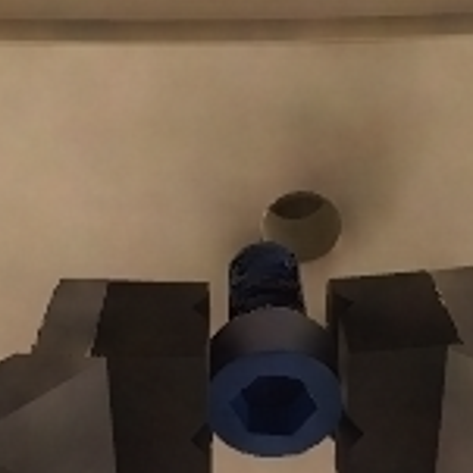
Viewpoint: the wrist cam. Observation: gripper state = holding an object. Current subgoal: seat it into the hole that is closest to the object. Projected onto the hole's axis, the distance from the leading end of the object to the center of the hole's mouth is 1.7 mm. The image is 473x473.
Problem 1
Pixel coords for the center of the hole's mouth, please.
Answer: (301, 228)

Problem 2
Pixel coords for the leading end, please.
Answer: (263, 270)

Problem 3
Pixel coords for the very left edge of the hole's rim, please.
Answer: (262, 232)

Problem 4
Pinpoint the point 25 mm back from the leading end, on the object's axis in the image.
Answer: (271, 387)

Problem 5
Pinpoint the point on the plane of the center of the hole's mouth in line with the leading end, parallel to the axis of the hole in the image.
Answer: (263, 264)

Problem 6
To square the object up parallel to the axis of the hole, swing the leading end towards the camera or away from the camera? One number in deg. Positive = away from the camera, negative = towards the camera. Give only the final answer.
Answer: 0.7

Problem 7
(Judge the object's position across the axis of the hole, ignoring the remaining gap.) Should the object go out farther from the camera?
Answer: No

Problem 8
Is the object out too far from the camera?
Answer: Yes
